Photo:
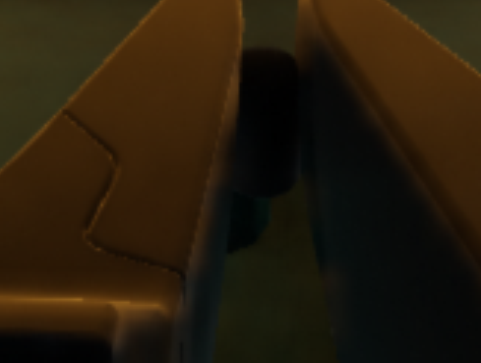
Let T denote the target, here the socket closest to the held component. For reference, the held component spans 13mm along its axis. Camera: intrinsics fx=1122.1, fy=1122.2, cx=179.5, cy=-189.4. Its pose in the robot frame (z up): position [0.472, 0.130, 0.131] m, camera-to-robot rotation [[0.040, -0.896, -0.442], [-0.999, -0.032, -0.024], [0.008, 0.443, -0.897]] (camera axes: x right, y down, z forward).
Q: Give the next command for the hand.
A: Tilt the held component's back end 6° to the near side, pivoting on its leading end. Move the held component 5.2 mm left and 2.4 mm to the far side. Then push it straight in.

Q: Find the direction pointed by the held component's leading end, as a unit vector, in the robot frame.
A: [-0.99, -0.04, 0.10]

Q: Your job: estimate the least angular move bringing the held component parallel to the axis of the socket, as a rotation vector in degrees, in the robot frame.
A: [0, -6, 1]

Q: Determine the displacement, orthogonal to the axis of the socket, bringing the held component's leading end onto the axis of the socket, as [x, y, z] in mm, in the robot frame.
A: [-0.3, 5.1, -2.7]

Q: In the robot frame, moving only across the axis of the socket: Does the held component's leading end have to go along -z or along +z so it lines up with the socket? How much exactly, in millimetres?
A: 2.7 mm -z

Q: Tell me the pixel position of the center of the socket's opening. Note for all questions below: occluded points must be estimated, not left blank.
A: (209, 207)

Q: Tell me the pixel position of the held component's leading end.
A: (261, 175)

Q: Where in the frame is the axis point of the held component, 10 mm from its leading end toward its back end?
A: (263, 89)

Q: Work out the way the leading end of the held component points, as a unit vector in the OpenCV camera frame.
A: [0.00, 0.94, 0.35]

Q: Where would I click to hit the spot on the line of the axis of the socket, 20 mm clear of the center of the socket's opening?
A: (208, 53)

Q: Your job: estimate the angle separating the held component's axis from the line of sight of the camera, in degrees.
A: 52

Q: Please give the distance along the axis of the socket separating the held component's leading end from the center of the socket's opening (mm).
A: 7.0

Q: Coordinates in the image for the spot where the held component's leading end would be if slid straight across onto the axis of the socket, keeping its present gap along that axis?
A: (209, 156)

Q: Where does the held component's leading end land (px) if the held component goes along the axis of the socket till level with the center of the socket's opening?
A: (259, 226)

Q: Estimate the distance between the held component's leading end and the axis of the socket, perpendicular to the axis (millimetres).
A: 5.8
